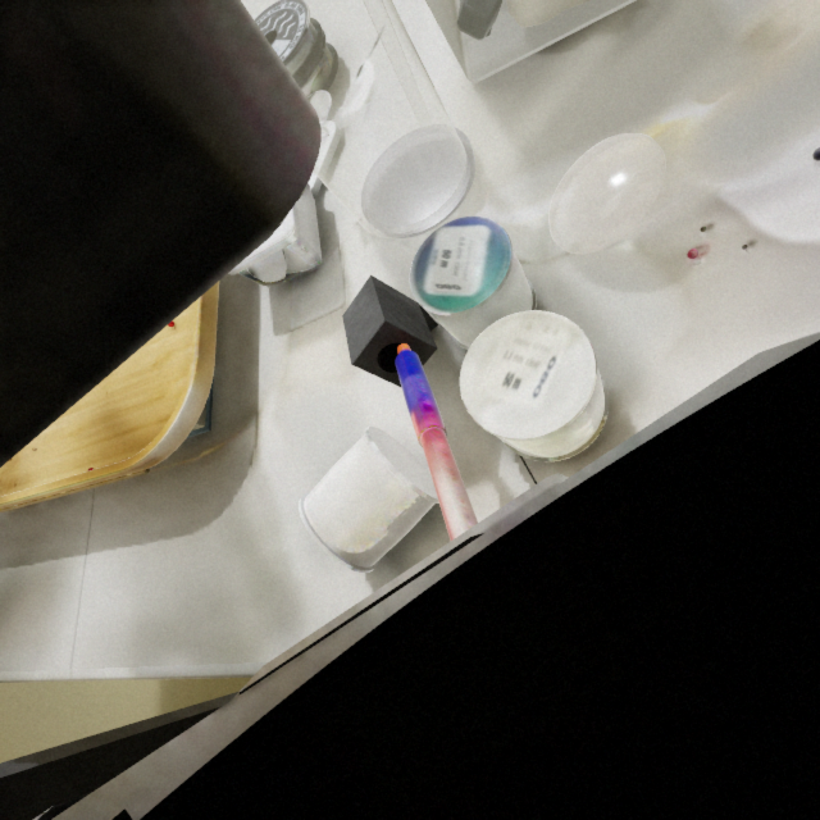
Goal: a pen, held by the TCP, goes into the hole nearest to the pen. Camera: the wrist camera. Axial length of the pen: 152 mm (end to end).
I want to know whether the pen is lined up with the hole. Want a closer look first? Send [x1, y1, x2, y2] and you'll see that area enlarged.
[320, 280, 460, 420]
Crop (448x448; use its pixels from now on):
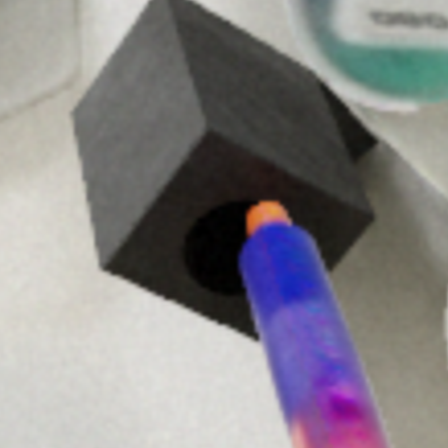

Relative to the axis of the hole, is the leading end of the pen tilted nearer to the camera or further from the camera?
further

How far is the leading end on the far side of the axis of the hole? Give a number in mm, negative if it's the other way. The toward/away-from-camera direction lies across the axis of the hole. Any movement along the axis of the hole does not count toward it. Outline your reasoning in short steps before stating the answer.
Leading end at (265,215), hole at (239,248)
Gap along the axis ≈ 3.0 mm
Pushed straight in, it lands at (261,203)
Its miss has a component of 36.8 px nearer to the camera
Scale that way ≈ 6.04 px/mm
Offset = 36.8 / 6.04 = 6.1 mm
Final answer: -6.1

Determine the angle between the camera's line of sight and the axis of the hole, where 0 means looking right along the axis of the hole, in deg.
37°

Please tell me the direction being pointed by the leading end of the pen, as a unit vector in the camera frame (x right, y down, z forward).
[-0.16, -0.55, 0.82]
